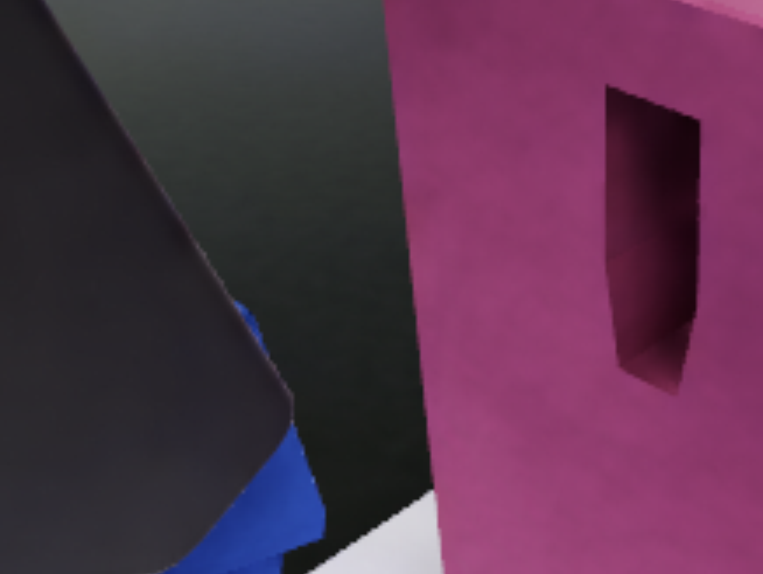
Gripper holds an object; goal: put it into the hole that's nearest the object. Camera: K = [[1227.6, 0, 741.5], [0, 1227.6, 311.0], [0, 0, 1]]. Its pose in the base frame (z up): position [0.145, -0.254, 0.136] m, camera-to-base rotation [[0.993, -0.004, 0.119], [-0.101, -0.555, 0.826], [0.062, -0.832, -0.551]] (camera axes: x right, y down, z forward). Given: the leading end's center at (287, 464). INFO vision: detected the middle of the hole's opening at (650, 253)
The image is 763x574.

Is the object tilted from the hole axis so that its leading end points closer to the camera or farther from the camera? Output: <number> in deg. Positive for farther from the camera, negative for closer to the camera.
9
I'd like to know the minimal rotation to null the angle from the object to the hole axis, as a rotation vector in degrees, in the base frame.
[11, -10, 2]
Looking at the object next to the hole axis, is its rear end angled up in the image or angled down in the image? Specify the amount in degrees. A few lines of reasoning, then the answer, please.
Leading end at (287, 464)
10 mm back along its center line: (131, 510)
If it were straight, that would be at (139, 550)
The difference has a component of 38.6 px up in the image
At about 17.6 px/mm, that's 38.6 / 17.6 = 2.2 mm
Its rear end leans asin(2.2 / 10) = 13° that way, so its leading end points down in the image
Answer: up, 13°
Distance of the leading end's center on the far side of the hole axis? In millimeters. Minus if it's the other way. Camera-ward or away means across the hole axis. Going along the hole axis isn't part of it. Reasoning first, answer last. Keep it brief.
Leading end at (287, 464), hole at (650, 253)
Gap along the axis ≈ 35.1 mm
Pushed straight in, it lands at (648, 253)
Its miss has a component of 2.1 px farther from the camera
Scale that way ≈ 7.98 px/mm
Offset = 2.1 / 7.98 = 0.3 mm
Answer: 0.3
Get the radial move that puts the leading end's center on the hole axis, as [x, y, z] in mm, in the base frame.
[0.2, -0.2, 0.1]
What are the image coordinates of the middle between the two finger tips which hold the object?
(141, 439)
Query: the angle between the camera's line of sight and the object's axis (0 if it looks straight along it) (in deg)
59°
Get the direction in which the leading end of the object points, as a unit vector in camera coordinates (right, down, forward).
[0.59, -0.16, 0.79]
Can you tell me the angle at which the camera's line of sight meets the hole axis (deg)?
49°
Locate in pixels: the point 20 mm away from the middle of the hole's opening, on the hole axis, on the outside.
(469, 359)
